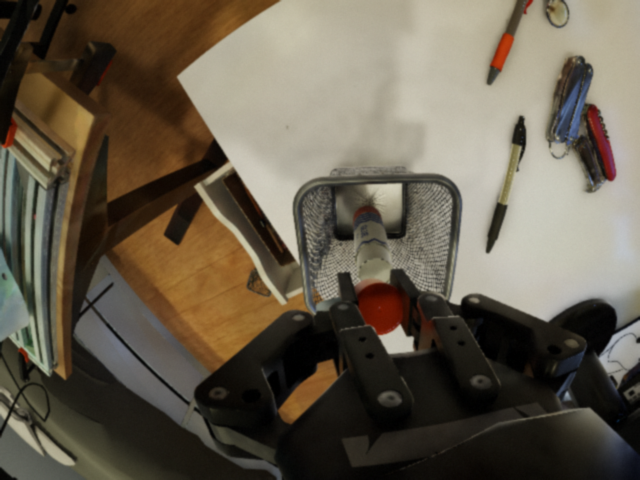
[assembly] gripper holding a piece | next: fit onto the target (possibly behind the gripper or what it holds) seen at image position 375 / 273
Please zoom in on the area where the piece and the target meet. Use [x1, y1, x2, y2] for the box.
[290, 240, 420, 370]
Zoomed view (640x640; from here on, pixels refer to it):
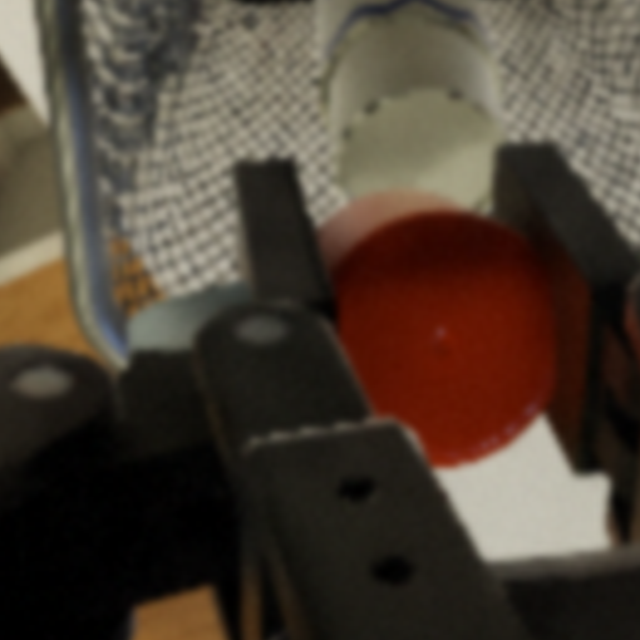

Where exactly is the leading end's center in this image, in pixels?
x=400, y=305

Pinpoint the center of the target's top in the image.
x=422, y=166

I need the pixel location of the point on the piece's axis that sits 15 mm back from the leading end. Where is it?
x=425, y=327

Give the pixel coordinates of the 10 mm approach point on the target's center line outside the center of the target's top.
x=427, y=207

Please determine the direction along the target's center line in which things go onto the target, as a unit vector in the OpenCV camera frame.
[0.09, -0.42, 0.90]

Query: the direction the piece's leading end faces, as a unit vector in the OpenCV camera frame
[-0.01, 0.04, 1.00]

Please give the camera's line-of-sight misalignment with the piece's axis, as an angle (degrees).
14

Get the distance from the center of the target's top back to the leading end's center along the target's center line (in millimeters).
30

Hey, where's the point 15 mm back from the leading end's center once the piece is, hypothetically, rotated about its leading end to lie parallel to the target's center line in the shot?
x=407, y=388

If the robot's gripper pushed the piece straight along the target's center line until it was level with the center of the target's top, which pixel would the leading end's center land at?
x=387, y=170

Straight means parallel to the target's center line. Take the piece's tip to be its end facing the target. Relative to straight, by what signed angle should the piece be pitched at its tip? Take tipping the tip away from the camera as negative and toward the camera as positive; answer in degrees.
+27°

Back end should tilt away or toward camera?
away

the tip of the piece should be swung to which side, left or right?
right
